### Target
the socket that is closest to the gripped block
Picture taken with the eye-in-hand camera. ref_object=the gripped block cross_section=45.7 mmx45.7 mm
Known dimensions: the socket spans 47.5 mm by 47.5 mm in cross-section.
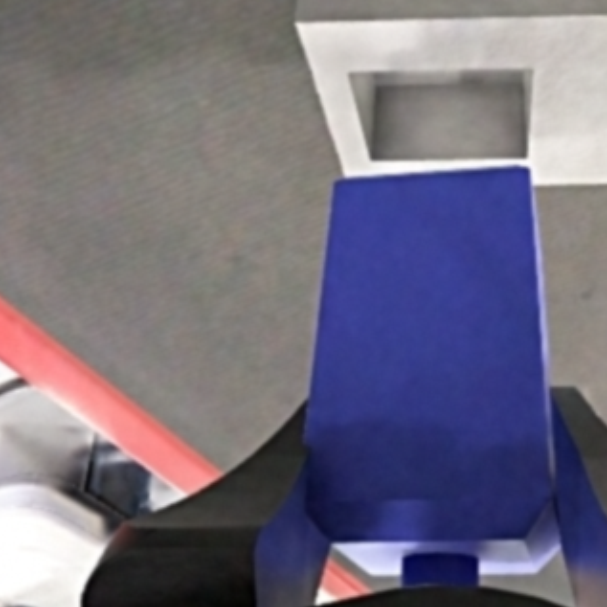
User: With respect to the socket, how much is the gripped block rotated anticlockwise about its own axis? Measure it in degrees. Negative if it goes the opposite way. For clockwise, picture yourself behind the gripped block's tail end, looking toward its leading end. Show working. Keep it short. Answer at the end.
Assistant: Across its leading end, its midline runs from (357, 221) to (534, 210)
Matched to the socket, that would run from (356, 217) to (534, 214)
So it's rolled about 6° anticlockwise
Answer: +6
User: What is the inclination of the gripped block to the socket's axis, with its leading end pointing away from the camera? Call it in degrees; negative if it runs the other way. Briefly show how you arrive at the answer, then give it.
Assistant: If it were straight, the gripped block would be seen about 65° from end-on
It's seen about 60° from end-on
Its tail end leans 65 - 60 = 5° nearer to the camera, so its leading end points further from the camera
Answer: +5
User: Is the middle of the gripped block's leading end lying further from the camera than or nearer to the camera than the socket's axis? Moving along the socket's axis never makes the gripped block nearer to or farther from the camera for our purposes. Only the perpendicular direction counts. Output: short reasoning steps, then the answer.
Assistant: Leading end at (444, 216), socket at (444, 118)
Gap along the axis ≈ 31.4 mm
Pushed straight in, it lands at (445, 109)
Its miss has a component of 9.2 px nearer to the camera
Scale that way ≈ 1.92 px/mm
Offset = 9.2 / 1.92 = 4.8 mm
Answer: nearer
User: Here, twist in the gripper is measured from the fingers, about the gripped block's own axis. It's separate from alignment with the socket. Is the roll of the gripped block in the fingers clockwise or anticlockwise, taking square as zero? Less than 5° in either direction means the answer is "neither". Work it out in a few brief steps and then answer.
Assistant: Across its leading end, its midline runs from (357, 221) to (534, 210)
Square in the fingers, that would run from (355, 216) to (534, 215)
So it's rolled about 7° anticlockwise
Answer: anticlockwise
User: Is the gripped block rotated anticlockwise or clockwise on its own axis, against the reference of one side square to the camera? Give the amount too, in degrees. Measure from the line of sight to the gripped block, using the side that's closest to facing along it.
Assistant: anticlockwise, 9°
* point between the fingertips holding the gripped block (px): (446, 420)
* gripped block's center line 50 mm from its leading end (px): (442, 424)
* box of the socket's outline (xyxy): [346, 67, 533, 161]
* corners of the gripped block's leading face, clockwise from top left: (335, 174), (527, 160), (539, 252), (376, 262)
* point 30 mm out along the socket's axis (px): (443, 218)
